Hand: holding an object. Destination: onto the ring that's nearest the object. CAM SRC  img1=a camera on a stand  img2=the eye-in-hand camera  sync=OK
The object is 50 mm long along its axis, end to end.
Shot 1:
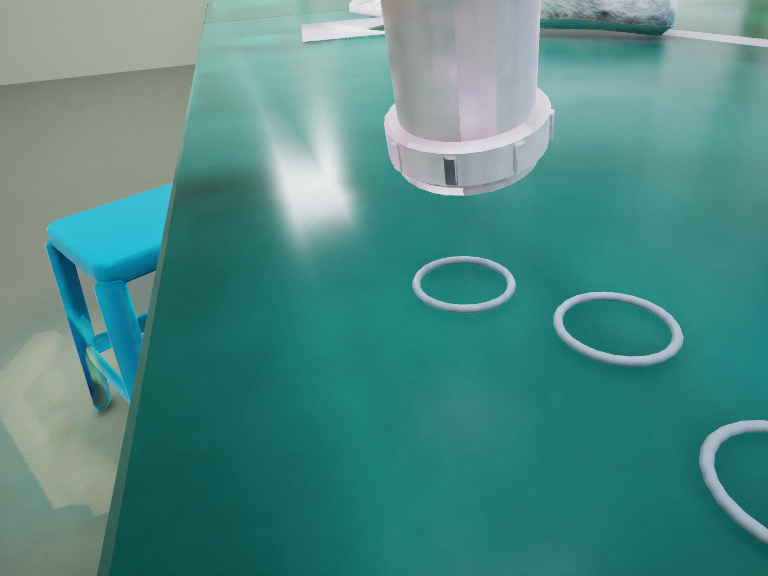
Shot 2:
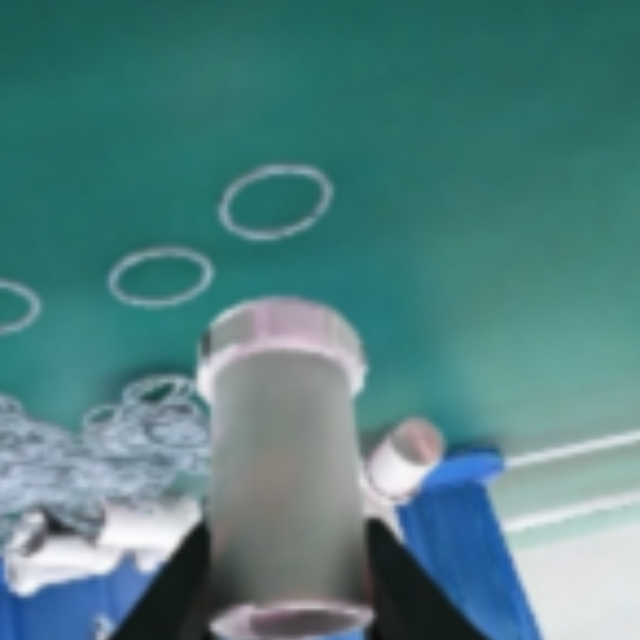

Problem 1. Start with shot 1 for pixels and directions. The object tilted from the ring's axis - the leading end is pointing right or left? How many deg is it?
Right, 3 degrees
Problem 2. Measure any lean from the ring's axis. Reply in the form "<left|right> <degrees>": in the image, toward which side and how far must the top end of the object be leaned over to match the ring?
right 3
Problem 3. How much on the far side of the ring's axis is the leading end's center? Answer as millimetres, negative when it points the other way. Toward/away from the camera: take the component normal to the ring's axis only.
-6.5
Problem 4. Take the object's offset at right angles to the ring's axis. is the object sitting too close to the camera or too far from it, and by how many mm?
too close to the camera, 6.5 mm
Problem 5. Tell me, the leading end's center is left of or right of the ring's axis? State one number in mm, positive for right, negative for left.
0.5
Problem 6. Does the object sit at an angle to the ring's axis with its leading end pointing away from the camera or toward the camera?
Away
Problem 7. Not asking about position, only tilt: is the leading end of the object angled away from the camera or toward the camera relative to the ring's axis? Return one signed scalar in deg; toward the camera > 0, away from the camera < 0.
-12
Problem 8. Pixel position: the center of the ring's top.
(463, 279)
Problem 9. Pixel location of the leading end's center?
(467, 158)
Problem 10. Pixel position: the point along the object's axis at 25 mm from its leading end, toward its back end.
(460, 22)
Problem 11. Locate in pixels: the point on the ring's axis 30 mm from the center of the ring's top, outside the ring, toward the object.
(465, 155)
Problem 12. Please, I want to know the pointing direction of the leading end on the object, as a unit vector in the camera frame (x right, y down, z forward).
[0.15, 0.72, 0.68]
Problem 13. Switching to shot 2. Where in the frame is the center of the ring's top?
(275, 206)
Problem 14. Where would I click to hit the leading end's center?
(278, 337)
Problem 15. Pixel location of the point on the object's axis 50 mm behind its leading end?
(291, 622)
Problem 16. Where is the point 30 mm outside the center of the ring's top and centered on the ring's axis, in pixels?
(308, 330)
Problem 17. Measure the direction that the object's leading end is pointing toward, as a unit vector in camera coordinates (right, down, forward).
[-0.04, -0.83, 0.56]
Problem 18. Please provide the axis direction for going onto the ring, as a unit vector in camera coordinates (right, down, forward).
[-0.21, -0.88, 0.43]
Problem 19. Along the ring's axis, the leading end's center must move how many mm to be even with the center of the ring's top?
31.3 mm
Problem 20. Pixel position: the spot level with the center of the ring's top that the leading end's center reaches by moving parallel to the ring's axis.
(246, 204)
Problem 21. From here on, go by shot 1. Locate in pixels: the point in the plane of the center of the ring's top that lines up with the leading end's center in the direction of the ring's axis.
(465, 294)
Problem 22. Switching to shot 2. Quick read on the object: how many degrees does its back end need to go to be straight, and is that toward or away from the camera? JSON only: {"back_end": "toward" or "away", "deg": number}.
{"back_end": "away", "deg": 10}
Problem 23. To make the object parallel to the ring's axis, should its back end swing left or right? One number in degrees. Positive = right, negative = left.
9
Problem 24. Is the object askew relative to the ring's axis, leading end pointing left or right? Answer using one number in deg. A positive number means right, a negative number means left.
9
